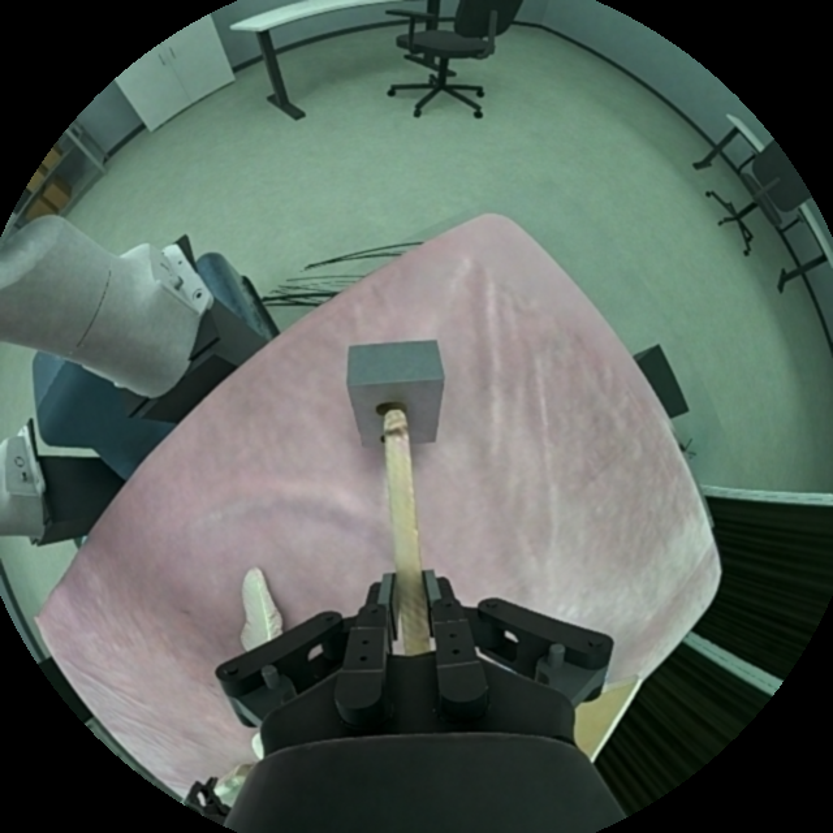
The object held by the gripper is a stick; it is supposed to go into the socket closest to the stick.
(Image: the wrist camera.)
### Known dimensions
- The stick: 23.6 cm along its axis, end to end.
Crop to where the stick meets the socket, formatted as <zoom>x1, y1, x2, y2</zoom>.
<zoom>320, 360, 460, 500</zoom>
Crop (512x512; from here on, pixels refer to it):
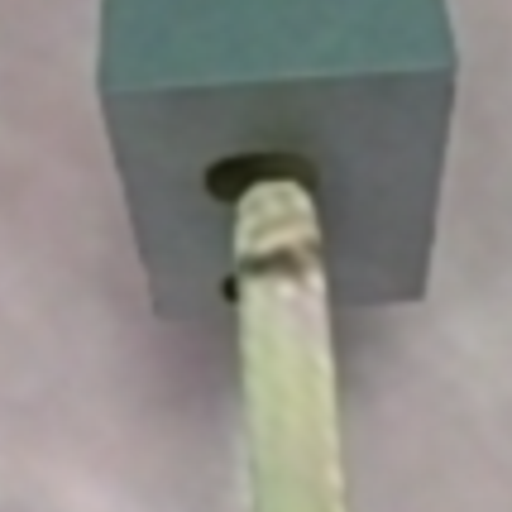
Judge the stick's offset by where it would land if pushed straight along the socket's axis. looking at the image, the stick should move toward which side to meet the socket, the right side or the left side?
the left side
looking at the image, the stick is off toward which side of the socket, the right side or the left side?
the right side
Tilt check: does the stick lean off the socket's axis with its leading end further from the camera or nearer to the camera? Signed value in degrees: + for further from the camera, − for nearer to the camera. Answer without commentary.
-11
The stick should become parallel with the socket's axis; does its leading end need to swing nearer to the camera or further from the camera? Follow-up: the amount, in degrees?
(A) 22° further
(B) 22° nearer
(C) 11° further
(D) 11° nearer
C
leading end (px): (273, 189)
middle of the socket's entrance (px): (259, 178)
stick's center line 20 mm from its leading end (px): (282, 299)
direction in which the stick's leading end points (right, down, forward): [-0.10, -0.92, 0.38]
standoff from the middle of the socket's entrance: 2.6 mm
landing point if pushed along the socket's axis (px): (272, 177)
